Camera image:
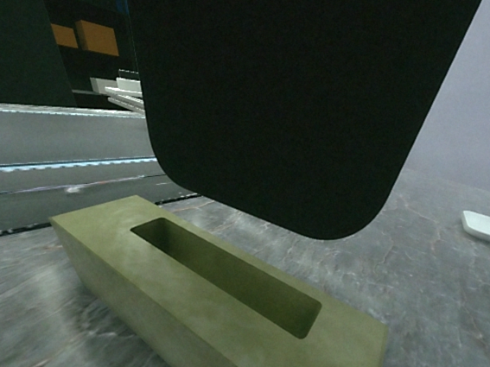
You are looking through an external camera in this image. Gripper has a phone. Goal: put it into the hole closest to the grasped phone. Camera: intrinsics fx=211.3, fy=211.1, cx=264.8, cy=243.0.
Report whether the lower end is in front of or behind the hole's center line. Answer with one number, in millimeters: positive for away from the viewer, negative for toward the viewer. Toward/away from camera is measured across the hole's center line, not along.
3.8
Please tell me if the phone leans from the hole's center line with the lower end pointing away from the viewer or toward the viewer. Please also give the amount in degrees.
Toward, 1°
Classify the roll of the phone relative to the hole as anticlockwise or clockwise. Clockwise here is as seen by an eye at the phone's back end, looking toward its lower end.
Anticlockwise
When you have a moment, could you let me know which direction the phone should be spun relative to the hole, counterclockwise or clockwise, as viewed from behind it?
Clockwise
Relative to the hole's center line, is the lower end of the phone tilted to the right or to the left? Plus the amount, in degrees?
0°
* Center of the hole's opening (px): (213,262)
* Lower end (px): (245,205)
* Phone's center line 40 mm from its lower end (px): (258,41)
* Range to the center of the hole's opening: 8.0 cm
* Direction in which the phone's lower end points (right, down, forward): [-0.12, 0.82, 0.55]
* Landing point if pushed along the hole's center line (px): (241,256)
